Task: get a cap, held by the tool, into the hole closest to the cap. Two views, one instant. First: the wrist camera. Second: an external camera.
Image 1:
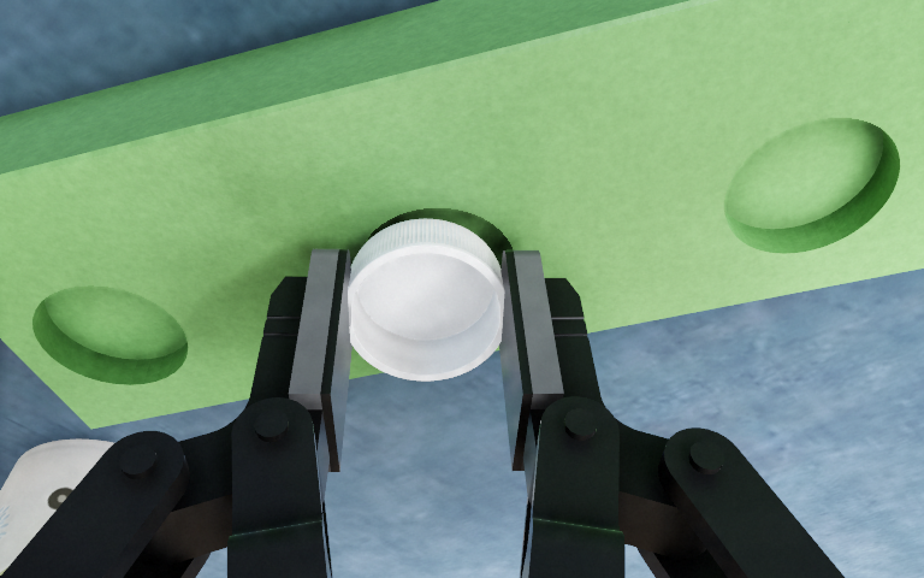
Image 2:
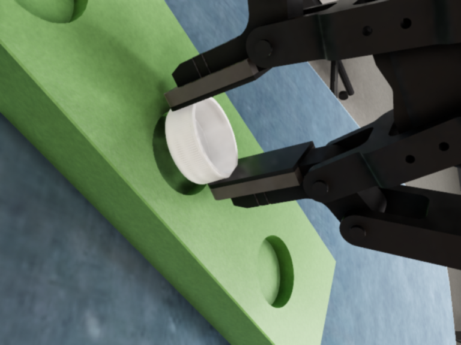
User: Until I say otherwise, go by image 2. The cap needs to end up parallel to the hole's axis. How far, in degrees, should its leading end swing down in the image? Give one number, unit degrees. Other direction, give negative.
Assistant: -3
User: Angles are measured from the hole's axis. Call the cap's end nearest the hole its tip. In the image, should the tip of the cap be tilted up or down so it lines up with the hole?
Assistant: up
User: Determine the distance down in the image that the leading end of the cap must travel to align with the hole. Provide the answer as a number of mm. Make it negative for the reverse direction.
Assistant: +2
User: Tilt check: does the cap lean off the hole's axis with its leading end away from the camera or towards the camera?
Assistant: towards
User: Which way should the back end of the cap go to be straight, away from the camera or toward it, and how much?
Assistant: Toward the camera, 11 degrees.
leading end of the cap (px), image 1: (425, 280)
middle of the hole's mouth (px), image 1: (437, 269)
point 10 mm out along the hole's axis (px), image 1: (437, 303)
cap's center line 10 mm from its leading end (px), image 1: (426, 308)
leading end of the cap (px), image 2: (187, 145)
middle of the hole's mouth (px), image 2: (184, 152)
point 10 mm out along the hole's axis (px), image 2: (204, 146)
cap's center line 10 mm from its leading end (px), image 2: (209, 137)
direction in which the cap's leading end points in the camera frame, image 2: [-0.87, 0.27, 0.41]
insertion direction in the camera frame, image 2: [-0.80, 0.19, 0.57]
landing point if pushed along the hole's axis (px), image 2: (181, 147)
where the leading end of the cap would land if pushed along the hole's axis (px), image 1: (425, 270)
